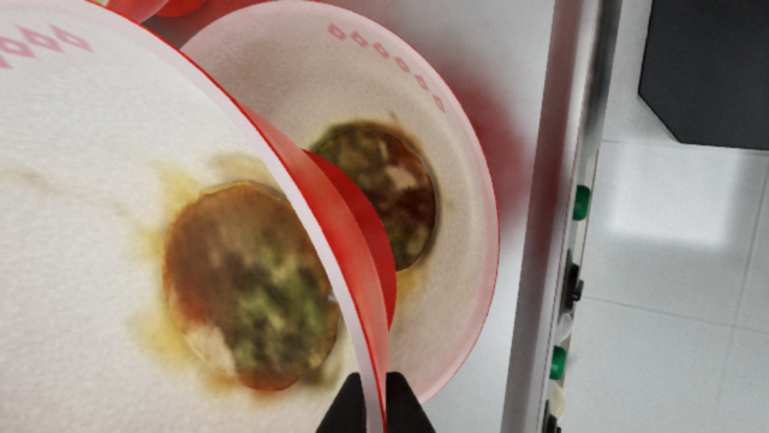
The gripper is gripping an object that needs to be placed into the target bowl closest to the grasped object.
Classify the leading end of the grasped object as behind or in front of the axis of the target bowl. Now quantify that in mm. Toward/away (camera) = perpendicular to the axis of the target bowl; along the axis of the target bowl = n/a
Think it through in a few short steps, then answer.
Leading end at [278, 271], target bowl at [283, 229]
Gap along the axis ≈ 5.6 mm
Pushed straight in, it lands at [286, 268]
Its miss has a component of 10.7 px away from the viewer
Scale that way ≈ 1.95 px/mm
Offset = 10.7 / 1.95 = 5.5 mm
Answer: behind, 5.5 mm

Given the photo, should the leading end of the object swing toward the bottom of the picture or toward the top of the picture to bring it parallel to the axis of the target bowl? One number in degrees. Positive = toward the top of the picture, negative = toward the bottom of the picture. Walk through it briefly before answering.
Leading end at [278, 271]
50 mm back along its center line: [190, 313]
If it were straight, that would be at [187, 311]
The difference has a component of 3.8 px toward the bottom of the picture
At about 3.09 px/mm, that's 3.8 / 3.09 = 1.2 mm
Its rear end leans asin(1.2 / 50) = 1° that way, so its leading end points toward the top of the picture
Answer: -1

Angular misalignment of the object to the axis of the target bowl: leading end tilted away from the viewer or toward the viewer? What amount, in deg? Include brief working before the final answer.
Leading end at [278, 271]
50 mm back along its center line: [190, 313]
If it were straight, that would be at [187, 311]
The difference has a component of 2.0 px toward the viewer
At about 2.22 px/mm, that's 2.0 / 2.22 = 0.9 mm
Its rear end leans asin(0.9 / 50) = 1° that way, so its leading end points away from the viewer
Answer: away, 1°
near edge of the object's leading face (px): [386, 233]
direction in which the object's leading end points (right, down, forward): [0.39, -0.18, 0.90]
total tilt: 2°
